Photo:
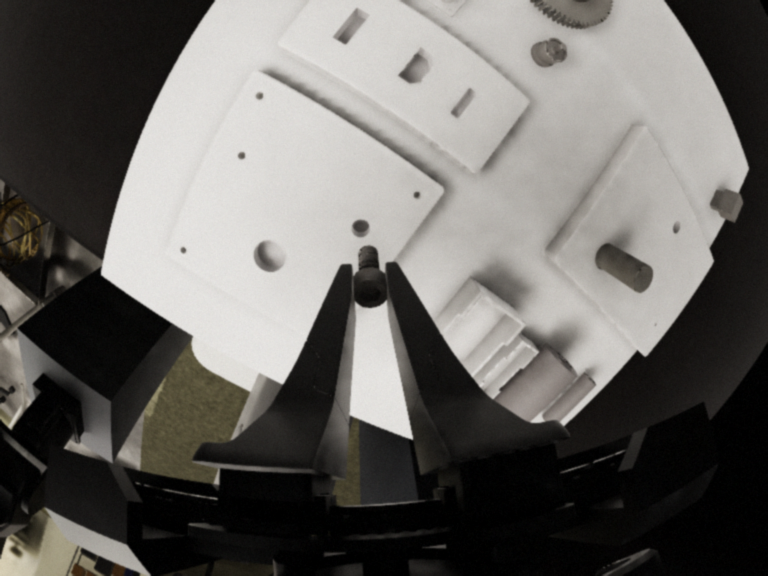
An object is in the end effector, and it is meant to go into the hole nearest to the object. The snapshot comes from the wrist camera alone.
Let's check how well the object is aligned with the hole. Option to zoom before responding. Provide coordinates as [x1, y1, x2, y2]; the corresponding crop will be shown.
[310, 200, 410, 300]
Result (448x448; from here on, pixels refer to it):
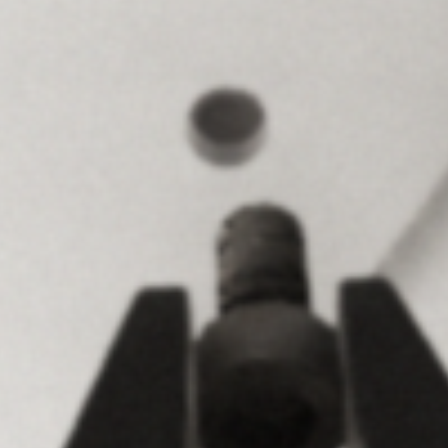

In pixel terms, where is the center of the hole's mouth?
[227, 127]

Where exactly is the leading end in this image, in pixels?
[260, 237]

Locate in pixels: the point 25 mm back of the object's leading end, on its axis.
[269, 398]

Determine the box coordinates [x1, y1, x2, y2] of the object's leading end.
[216, 199, 303, 274]

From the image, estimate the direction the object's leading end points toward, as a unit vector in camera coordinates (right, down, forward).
[-0.07, -0.60, 0.80]

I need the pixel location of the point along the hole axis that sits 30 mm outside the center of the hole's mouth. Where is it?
[228, 211]

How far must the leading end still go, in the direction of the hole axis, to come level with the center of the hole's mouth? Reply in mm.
Hard to tell from nearly end-on: roughly 20 to 37 mm. A side view would help.

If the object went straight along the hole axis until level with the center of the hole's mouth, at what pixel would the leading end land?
[254, 159]

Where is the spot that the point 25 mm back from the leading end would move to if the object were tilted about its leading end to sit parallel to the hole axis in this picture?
[267, 341]

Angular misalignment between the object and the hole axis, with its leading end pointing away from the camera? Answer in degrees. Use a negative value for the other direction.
-11.9

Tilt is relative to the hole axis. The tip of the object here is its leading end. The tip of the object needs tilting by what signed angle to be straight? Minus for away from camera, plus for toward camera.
-11.9°

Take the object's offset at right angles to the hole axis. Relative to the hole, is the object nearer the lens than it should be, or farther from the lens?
Farther

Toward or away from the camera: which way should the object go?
Toward the camera

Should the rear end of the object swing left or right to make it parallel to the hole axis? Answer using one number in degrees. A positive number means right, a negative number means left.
0.0

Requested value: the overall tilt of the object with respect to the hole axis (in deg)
11.9 degrees
